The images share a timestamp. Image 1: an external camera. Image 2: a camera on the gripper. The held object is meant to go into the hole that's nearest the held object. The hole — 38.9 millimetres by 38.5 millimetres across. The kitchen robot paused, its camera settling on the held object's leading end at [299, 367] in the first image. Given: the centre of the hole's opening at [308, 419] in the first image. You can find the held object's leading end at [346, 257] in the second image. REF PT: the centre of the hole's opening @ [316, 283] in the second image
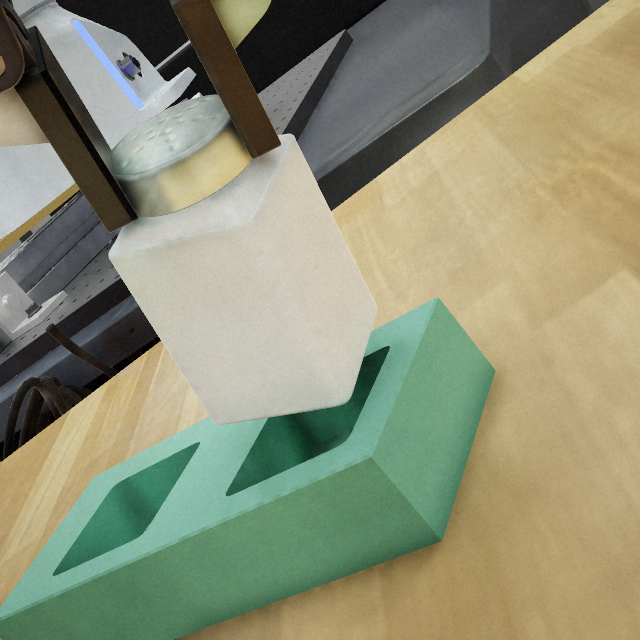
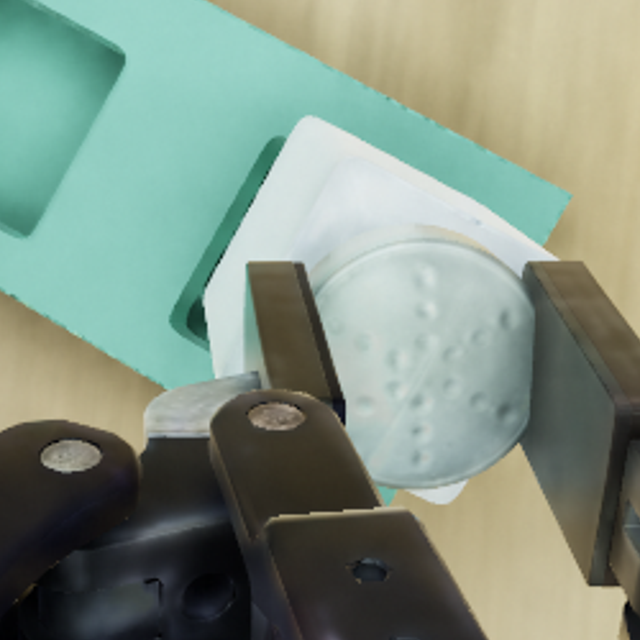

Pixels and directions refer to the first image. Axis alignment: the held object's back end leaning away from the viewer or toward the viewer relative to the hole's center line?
Toward
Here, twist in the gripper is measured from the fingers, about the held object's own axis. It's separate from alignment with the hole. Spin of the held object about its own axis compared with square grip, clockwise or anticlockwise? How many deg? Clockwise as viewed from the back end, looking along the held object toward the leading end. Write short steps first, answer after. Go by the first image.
Across its leading end, its midline runs from [234, 379] to [367, 354]
Square in the fingers, that would run from [231, 401] to [366, 333]
So it's rolled about 28° clockwise
Final answer: 28° clockwise
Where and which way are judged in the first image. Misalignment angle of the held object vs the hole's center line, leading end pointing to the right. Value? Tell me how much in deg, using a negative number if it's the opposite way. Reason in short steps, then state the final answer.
Leading end at [299, 367]
50 mm back along its center line: [202, 194]
If it were straight, that would be at [160, 203]
The difference has a component of 36.0 px to the right
At about 4.6 px/mm, that's 36.0 / 4.6 = 7.8 mm
Its back end leans asin(7.8 / 50) = 9° that way, so its leading end points to the left
Final answer: -9
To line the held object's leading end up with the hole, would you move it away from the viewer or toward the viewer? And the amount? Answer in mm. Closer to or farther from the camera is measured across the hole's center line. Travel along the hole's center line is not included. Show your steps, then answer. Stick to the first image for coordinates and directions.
Leading end at [299, 367], hole at [308, 419]
Gap along the axis ≈ 10.4 mm
Pushed straight in, it lands at [326, 399]
Its miss has a component of 3.9 px away from the viewer
Scale that way ≈ 1.38 px/mm
Offset = 3.9 / 1.38 = 2.8 mm
Final answer: 2.8 mm toward
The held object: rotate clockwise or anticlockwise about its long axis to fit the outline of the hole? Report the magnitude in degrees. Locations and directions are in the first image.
1° clockwise
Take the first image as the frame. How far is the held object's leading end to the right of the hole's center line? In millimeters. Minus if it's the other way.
6.2
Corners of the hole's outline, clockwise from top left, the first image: [277, 401], [393, 342], [347, 442], [221, 499]
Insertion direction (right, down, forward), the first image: [0.61, 0.74, 0.27]
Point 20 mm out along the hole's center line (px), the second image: [304, 278]
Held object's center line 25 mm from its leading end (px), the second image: [369, 292]
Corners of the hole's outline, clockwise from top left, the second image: [273, 129], [477, 240], [359, 440], [162, 325]
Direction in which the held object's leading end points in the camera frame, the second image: [0.01, -0.25, 0.97]
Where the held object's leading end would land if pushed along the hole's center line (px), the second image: [350, 261]
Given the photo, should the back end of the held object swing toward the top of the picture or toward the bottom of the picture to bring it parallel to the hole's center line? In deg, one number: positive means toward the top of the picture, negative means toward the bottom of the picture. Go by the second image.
15
